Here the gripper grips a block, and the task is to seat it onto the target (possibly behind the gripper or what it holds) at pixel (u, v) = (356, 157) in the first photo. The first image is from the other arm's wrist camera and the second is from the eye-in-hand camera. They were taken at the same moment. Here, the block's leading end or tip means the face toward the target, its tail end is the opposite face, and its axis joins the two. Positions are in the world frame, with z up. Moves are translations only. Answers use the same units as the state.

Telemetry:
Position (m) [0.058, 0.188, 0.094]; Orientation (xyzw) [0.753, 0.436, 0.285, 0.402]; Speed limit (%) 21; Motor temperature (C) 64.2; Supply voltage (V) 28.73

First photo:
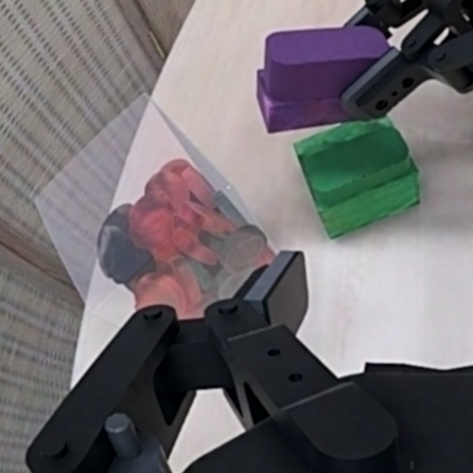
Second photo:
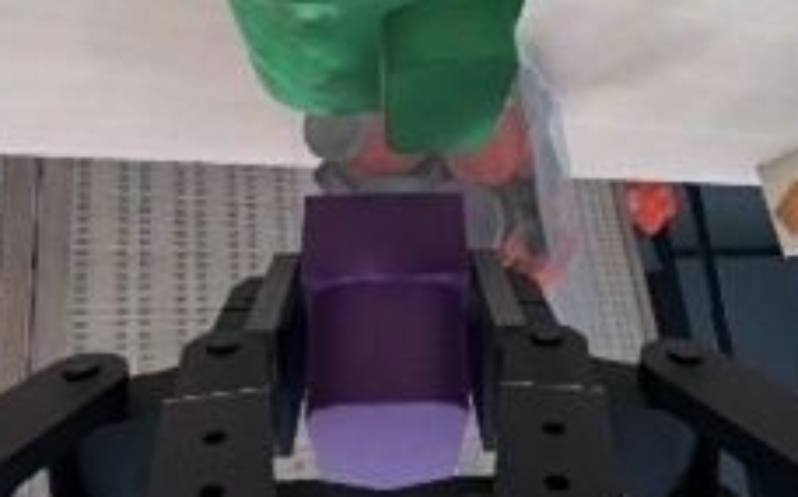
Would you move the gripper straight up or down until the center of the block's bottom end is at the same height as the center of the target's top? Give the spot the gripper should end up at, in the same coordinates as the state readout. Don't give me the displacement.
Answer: [0.058, 0.188, 0.062]

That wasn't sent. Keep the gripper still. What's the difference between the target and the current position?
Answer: [0.000, 0.000, 0.000]
